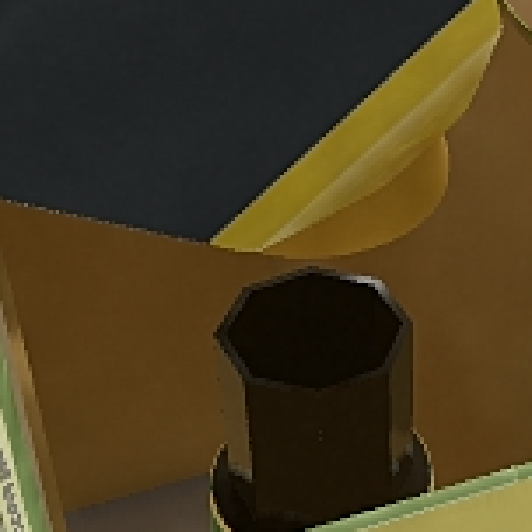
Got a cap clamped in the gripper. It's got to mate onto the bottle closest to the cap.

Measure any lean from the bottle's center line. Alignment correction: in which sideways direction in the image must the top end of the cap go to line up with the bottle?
Right

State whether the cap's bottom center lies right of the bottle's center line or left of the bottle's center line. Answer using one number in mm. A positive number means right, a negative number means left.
+2.0

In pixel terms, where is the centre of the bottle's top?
(314,328)

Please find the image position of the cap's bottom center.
(322,178)

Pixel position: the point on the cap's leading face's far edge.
(318,109)

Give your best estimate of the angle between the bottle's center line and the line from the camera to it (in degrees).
48°

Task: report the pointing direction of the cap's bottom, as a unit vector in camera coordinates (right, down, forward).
[0.01, 0.78, 0.62]

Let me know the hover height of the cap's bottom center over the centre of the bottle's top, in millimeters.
26.3 mm

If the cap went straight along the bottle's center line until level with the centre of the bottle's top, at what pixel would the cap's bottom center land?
(328,325)
